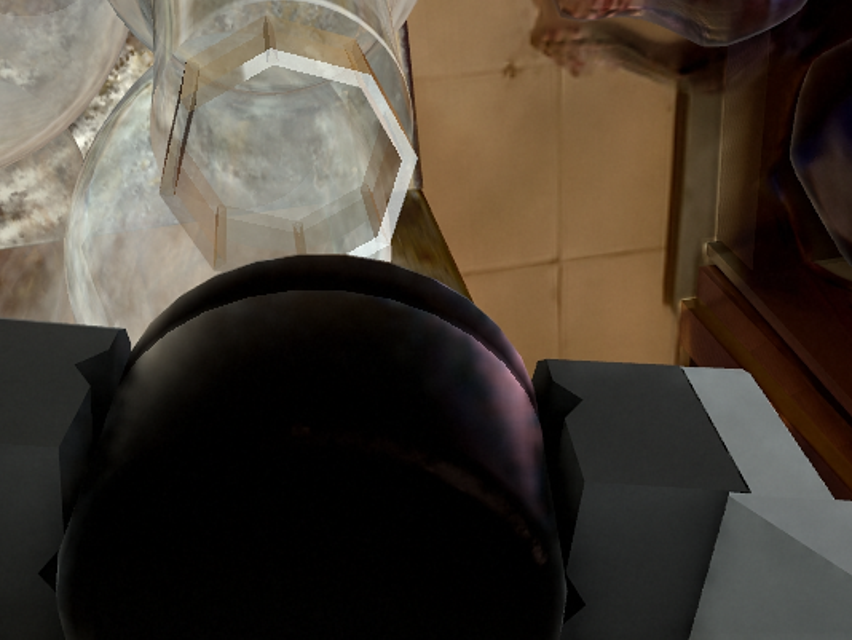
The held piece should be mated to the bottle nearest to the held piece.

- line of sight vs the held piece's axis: 41.8 degrees
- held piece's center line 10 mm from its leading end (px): x=319, y=533
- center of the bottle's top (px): x=289, y=176
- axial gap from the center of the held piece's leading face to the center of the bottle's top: 30 mm
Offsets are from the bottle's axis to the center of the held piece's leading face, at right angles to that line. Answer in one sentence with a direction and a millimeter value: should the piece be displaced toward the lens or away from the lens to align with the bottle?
It should be displaced 8 mm toward the lens.
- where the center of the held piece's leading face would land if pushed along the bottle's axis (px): x=303, y=249
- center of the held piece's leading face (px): x=328, y=427
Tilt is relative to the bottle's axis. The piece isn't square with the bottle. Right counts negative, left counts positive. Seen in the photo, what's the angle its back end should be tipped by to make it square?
-8.9°
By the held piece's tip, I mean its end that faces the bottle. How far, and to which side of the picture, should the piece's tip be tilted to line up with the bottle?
8.9° to the left
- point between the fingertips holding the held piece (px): x=330, y=414
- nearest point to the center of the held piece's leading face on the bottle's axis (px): x=311, y=334
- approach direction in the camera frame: [-0.15, -0.43, 0.89]
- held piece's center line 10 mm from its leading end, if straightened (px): x=342, y=520
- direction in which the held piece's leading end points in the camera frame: [0.00, -0.53, 0.85]
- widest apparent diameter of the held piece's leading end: 418 px
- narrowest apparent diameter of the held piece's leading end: 317 px
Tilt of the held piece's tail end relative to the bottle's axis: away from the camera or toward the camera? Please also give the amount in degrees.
away, 5.4 degrees
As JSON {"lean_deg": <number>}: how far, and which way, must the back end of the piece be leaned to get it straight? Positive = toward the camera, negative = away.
{"lean_deg": 5.4}
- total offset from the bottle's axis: 8 mm
